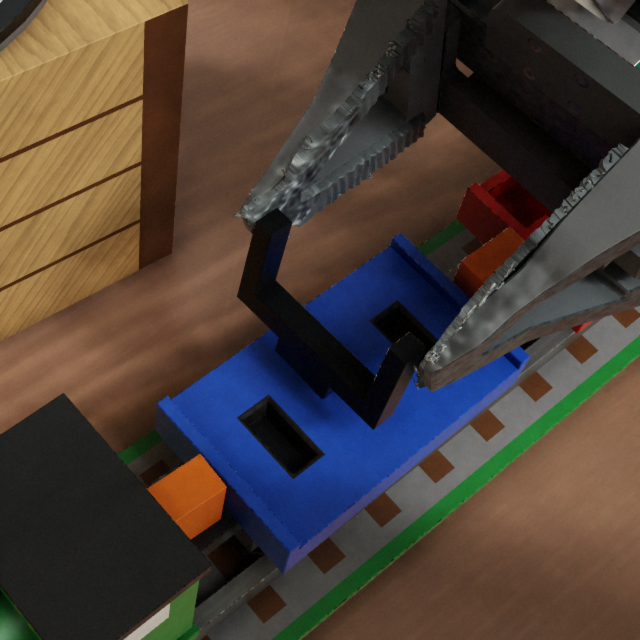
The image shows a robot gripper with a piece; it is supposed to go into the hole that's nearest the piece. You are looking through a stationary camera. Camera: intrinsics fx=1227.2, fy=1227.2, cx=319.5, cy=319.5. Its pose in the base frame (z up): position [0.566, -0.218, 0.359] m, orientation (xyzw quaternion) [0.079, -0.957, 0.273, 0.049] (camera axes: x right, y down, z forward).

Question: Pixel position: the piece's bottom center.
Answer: [307, 371]

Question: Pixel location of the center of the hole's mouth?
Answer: [280, 436]

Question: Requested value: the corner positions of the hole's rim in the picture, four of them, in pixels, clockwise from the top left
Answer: [242, 418], [268, 399], [319, 453], [293, 474]

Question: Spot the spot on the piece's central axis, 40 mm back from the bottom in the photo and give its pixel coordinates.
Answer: [337, 290]

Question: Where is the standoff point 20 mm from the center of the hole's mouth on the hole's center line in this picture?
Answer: [289, 403]

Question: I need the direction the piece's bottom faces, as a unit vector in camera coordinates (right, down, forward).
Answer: [-0.20, 0.55, 0.81]

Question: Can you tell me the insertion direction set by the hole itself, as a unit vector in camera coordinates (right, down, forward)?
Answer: [-0.14, 0.52, 0.85]

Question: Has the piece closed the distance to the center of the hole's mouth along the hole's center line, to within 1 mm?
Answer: no

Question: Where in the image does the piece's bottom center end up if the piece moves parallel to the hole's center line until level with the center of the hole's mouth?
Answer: [302, 389]

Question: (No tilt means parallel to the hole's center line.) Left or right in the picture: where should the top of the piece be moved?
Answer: Left

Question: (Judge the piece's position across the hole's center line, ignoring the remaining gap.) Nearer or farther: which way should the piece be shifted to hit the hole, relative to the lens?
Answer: Nearer

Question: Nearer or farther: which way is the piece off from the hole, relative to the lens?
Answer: Farther

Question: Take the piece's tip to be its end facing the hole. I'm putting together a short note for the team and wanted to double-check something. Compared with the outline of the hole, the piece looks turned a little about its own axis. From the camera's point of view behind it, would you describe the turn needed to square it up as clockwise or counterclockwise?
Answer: Clockwise

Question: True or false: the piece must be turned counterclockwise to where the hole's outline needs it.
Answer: False

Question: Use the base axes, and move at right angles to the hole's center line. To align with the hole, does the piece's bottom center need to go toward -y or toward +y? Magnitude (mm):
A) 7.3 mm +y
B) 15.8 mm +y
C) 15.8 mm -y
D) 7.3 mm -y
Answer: B

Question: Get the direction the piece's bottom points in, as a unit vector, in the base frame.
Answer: [0.05, 0.05, -1.00]

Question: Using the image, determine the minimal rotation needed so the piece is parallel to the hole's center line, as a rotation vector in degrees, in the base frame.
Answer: [-3, 3, 0]

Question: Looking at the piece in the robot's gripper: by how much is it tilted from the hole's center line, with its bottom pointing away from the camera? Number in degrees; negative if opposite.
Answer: -3

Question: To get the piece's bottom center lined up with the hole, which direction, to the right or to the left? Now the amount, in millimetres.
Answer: left, 2.6 mm

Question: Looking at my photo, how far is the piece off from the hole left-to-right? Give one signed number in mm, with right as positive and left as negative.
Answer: +2.6 mm

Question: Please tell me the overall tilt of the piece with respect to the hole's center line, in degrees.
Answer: 4°
